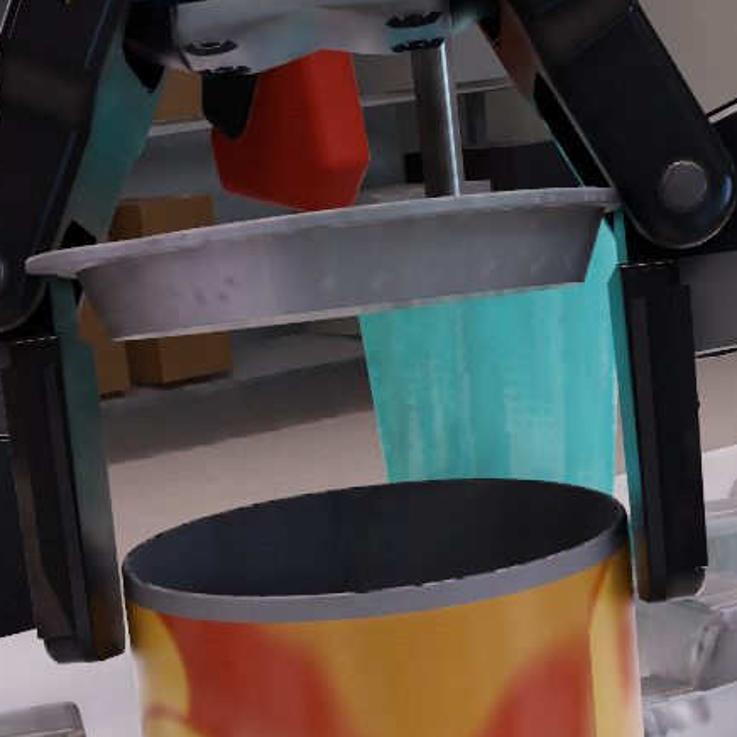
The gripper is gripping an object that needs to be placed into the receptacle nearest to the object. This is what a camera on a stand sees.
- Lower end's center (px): (346, 312)
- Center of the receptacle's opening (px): (371, 532)
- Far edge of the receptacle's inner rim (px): (366, 486)
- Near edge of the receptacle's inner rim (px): (377, 590)
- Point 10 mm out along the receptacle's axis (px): (363, 450)
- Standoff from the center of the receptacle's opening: 2.63 cm
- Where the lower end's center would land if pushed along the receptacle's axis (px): (368, 535)
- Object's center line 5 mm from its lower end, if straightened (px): (341, 267)

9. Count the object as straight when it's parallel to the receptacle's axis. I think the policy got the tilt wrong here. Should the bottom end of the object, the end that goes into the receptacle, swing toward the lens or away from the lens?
away

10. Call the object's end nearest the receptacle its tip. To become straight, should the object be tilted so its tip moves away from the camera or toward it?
It should be tilted so its tip moves away from the camera.

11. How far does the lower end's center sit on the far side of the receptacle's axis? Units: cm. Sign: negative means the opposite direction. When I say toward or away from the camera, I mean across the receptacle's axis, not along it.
-0.12
